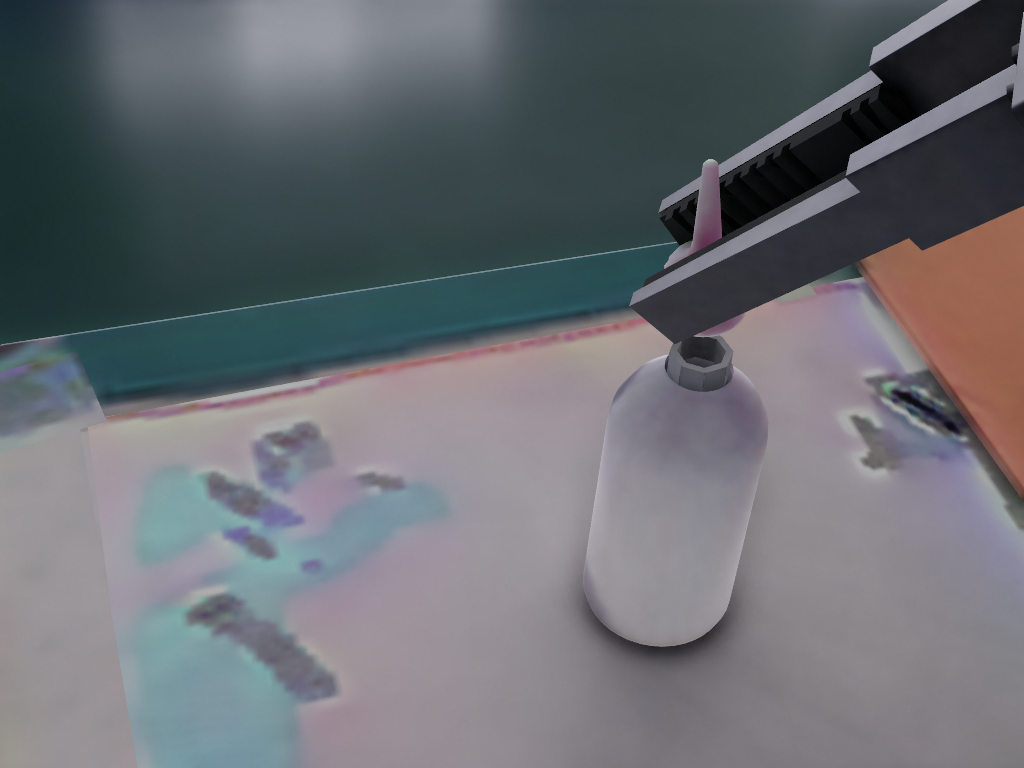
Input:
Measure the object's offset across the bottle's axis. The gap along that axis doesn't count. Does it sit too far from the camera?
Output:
Yes.

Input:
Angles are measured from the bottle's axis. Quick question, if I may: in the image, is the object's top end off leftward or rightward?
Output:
It is off 5° leftward.

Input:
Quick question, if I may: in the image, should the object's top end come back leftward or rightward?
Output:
It should come back 5° rightward.

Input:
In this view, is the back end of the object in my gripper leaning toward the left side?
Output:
Yes

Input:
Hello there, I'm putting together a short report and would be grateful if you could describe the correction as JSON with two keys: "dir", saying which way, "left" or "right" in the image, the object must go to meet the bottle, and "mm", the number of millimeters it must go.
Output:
{"dir": "right", "mm": 0.8}

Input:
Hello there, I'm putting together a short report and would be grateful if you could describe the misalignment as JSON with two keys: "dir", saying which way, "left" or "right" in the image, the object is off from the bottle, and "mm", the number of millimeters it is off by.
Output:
{"dir": "left", "mm": 0.8}

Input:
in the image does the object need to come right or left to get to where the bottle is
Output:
right
